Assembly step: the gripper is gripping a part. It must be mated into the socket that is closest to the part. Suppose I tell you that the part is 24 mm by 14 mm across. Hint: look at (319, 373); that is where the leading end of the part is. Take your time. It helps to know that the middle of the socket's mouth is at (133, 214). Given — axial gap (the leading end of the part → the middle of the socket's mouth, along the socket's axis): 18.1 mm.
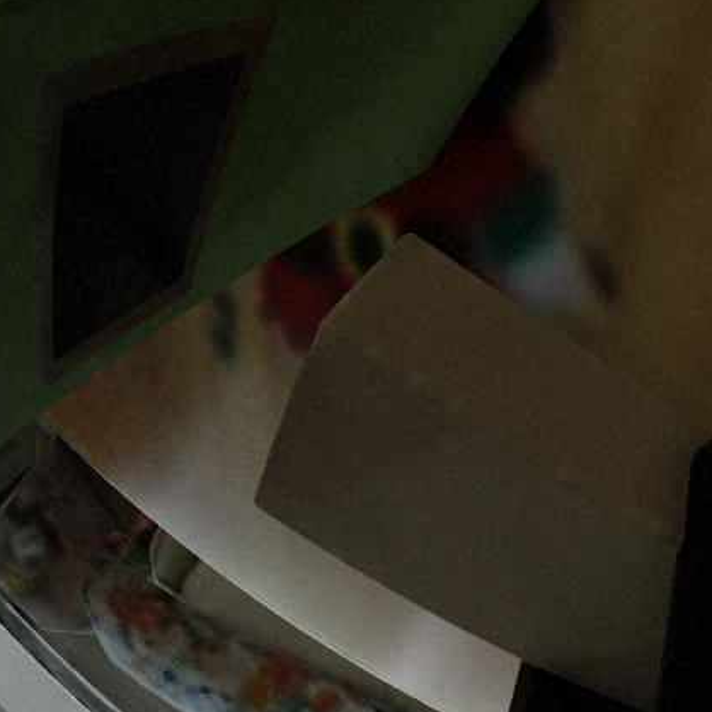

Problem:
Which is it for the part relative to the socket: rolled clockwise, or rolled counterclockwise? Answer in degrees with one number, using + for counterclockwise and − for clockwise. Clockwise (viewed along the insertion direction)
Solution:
-4

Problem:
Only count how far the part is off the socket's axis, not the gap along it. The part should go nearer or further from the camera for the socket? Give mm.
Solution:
Nearer, 7.5 mm.

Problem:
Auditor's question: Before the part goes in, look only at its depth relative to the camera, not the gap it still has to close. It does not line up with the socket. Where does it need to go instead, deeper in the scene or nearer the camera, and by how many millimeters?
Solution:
Nearer the camera, 7.5 mm

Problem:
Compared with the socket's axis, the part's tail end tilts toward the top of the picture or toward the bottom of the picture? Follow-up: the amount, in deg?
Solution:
9 degrees up

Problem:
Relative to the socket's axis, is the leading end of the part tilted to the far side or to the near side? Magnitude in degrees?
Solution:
4 degrees to the near side

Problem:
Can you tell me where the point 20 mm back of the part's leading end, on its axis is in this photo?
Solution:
(526, 504)

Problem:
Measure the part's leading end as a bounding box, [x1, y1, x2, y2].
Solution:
[250, 226, 409, 505]

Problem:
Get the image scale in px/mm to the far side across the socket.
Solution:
6.5

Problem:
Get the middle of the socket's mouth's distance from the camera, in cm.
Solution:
5.8 cm

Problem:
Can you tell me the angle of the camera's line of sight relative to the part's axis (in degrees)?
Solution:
82

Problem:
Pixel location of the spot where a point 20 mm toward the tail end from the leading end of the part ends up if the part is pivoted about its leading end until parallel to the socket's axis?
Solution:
(507, 537)

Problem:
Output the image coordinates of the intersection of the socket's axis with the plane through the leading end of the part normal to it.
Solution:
(285, 379)

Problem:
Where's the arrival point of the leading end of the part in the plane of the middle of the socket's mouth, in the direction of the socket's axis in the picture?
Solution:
(180, 228)

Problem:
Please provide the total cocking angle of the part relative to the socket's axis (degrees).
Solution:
10
